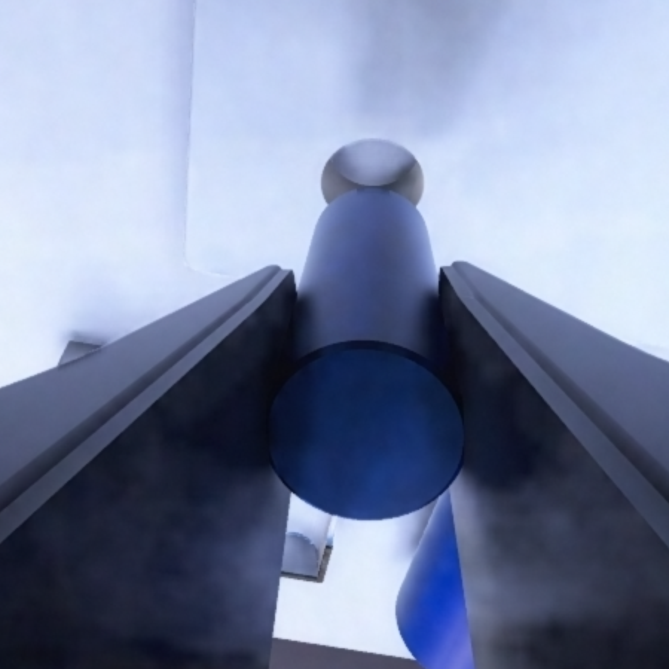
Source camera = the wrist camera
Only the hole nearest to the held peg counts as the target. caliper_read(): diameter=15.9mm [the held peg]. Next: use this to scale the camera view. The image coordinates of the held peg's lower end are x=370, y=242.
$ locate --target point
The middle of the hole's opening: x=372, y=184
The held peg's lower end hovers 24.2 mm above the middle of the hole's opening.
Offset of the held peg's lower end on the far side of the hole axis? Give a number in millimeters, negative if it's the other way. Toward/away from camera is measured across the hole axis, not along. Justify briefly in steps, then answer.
Leading end at x=370, y=242, hole at x=372, y=184
Gap along the axis ≈ 24.2 mm
Pushed straight in, it lands at x=373, y=155
Its miss has a component of 29.2 px to the near side
Scale that way ≈ 5.26 px/mm
Offset = 29.2 / 5.26 = 5.6 mm
Answer: -5.6
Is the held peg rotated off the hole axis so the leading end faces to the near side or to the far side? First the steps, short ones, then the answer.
If it were straight, the held peg would be seen about 36° from end-on
It's seen about 17° from end-on
Its rear end leans 36 - 17 = 19° to the near side, so its leading end points to the far side
Answer: Far side
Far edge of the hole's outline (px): x=370, y=226
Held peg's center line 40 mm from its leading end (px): x=366, y=379
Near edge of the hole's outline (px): x=373, y=139
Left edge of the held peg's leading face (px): x=313, y=240
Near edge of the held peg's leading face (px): x=372, y=186
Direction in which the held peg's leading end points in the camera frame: [0.09, -0.34, 0.94]
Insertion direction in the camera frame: [0.09, -0.62, 0.78]
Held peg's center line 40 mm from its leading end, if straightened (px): x=361, y=486
